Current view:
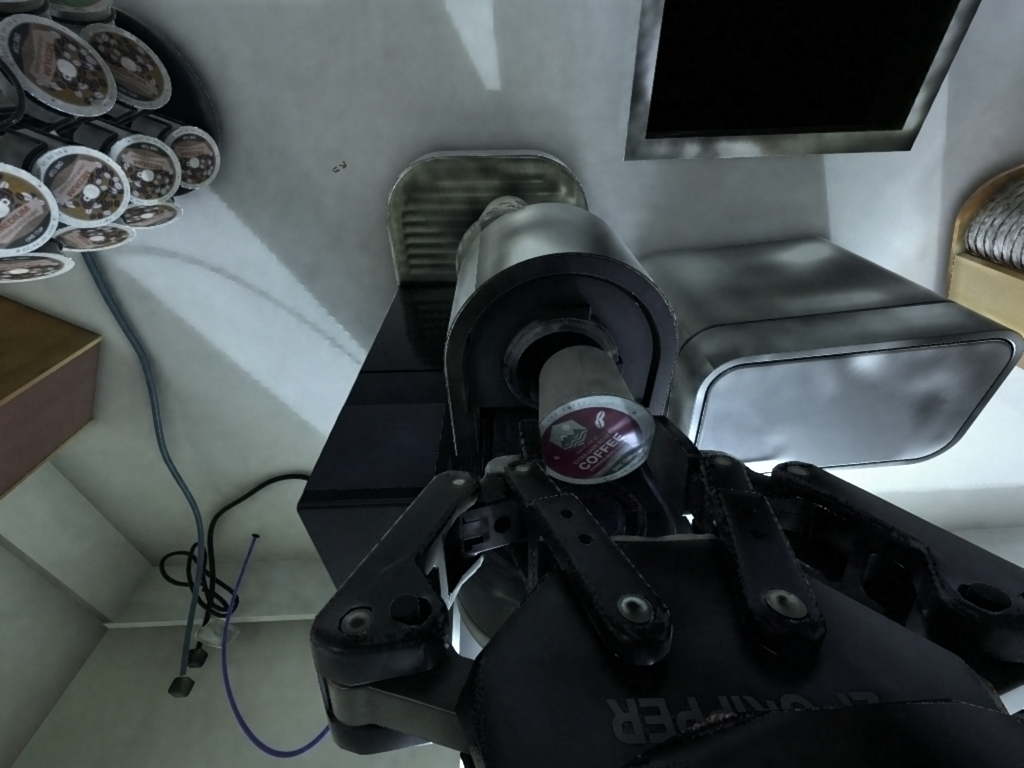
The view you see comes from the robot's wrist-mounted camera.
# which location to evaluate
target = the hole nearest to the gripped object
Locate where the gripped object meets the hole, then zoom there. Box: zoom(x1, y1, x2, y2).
zoom(470, 300, 670, 500)
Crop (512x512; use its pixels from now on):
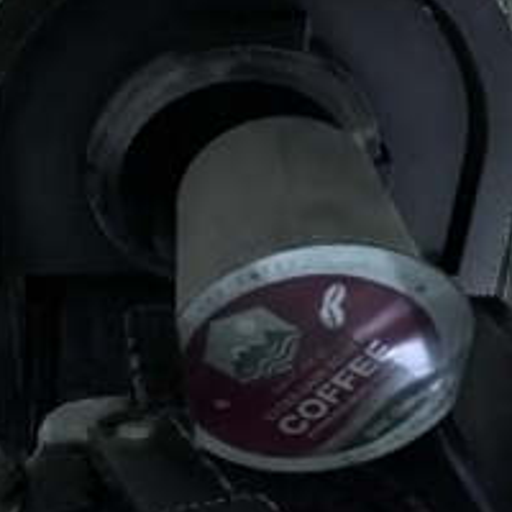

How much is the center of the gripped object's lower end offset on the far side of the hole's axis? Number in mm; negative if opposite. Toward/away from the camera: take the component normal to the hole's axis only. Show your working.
Leading end at [275, 197], hole at [235, 184]
Gap along the axis ≈ 7.6 mm
Pushed straight in, it lands at [269, 175]
Its miss has a component of 0.4 px to the near side
Scale that way ≈ 4.17 px/mm
Offset = 0.4 / 4.17 = 0.1 mm
Answer: -0.1

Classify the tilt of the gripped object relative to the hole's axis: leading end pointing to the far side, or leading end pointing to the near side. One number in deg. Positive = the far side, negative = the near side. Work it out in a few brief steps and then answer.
If it were straight, the gripped object would be seen about 37° from end-on
It's seen about 38° from end-on
Its rear end leans 38 - 37 = 1° to the far side, so its leading end points to the near side
Answer: -1

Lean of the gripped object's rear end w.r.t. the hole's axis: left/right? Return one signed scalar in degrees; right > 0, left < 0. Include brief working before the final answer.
Leading end at [275, 197]
30 mm back along its center line: [301, 304]
If it were straight, that would be at [304, 302]
The difference has a component of 3.0 px left
At about 6.08 px/mm, that's 3.0 / 6.08 = 0.5 mm
Its rear end leans asin(0.5 / 30) = 1° that way, so its leading end points right
Answer: -1
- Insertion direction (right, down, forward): [-0.03, -0.59, 0.81]
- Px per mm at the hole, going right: 5.1
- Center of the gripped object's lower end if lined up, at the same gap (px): [240, 206]
